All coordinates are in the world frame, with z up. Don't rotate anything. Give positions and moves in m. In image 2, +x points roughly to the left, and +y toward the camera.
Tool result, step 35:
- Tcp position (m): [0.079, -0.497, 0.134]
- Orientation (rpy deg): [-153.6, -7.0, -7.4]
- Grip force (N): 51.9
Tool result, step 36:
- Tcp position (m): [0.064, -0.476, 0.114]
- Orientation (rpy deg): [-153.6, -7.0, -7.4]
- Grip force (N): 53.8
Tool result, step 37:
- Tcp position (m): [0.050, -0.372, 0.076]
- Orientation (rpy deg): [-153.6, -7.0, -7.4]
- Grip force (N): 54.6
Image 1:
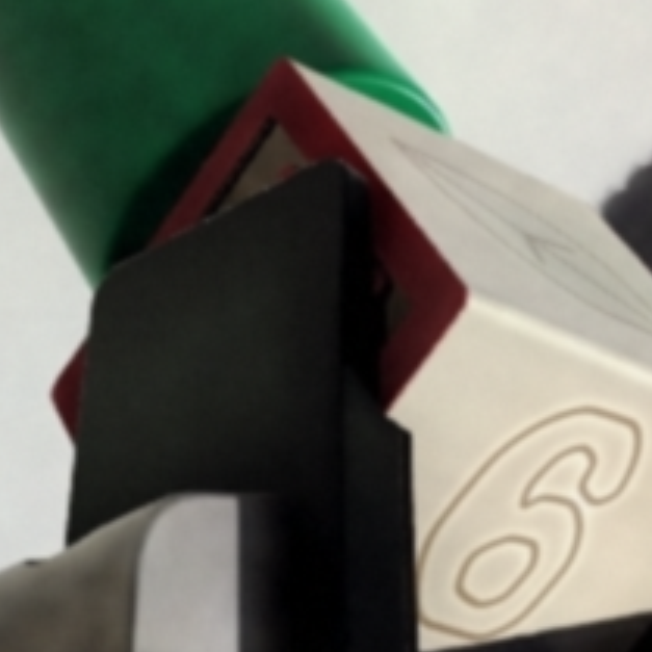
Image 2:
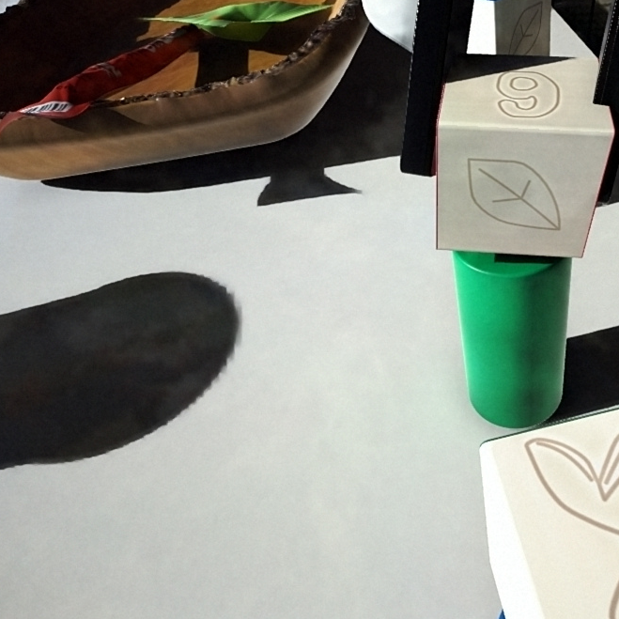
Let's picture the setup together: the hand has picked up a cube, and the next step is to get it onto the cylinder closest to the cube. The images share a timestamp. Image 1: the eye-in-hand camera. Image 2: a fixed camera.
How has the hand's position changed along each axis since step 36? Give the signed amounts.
[-0.014, 0.104, -0.038]
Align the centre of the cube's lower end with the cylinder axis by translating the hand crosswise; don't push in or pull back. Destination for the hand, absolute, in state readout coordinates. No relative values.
[0.049, -0.372, 0.076]
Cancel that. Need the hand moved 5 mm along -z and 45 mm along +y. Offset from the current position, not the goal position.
[0.000, 0.045, -0.005]
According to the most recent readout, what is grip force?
54.6 N
